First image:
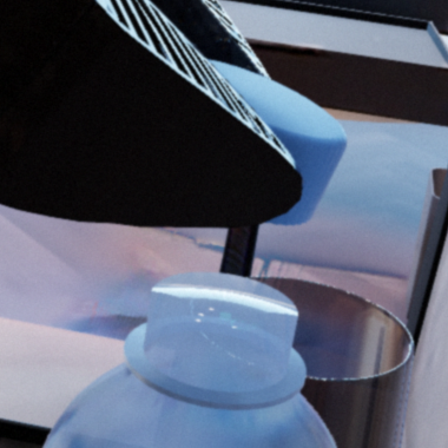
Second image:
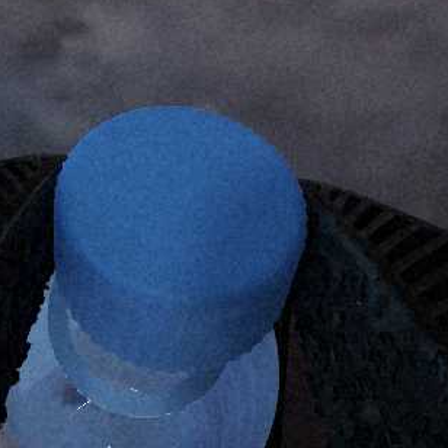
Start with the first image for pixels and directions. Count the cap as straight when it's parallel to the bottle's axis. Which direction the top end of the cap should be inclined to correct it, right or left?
It should be inclined to the left.
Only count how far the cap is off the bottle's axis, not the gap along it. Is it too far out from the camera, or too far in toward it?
Too far in toward the camera, 2.0 mm.
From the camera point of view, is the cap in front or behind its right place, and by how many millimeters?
In front, 2.0 mm
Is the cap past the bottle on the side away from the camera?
No
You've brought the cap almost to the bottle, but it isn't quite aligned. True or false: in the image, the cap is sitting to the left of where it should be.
True
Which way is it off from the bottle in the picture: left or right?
Left
